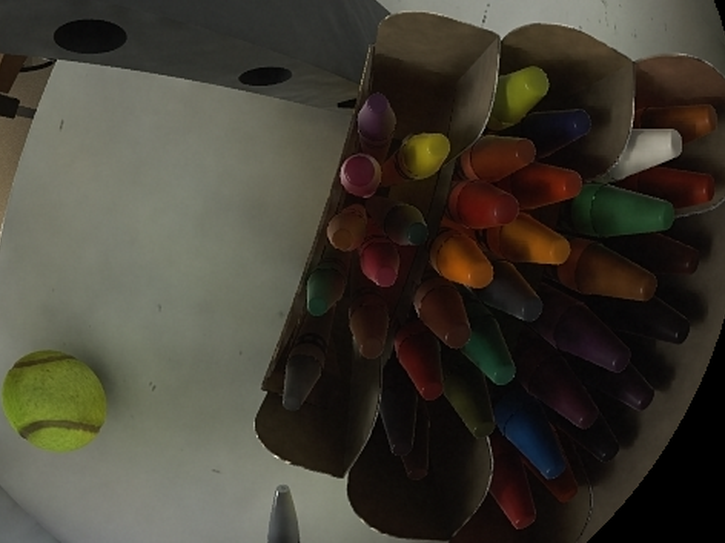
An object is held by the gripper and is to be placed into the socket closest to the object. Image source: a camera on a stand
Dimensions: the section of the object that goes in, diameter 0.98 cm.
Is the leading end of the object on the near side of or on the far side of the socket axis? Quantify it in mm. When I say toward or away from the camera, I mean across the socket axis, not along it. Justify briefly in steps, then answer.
Leading end at (282, 487), socket at (265, 77)
Gap along the axis ≈ 100.2 mm
Pushed straight in, it lands at (253, 61)
Its miss has a component of 16.9 px to the near side
Scale that way ≈ 1.66 px/mm
Offset = 16.9 / 1.66 = 10.2 mm
Final answer: 10.2 mm to the near side
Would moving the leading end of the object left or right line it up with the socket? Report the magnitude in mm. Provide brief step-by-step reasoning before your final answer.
Leading end at (282, 487), socket at (265, 77)
Gap along the axis ≈ 100.2 mm
Pushed straight in, it lands at (253, 61)
Its miss has a component of 10.0 px left
Scale that way ≈ 4.61 px/mm
Offset = 10.0 / 4.61 = 2.2 mm
Final answer: 2.2 mm right
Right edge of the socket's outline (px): (292, 74)
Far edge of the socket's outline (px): (266, 85)
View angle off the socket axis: 70°
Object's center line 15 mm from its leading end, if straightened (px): (283, 520)
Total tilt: 0°
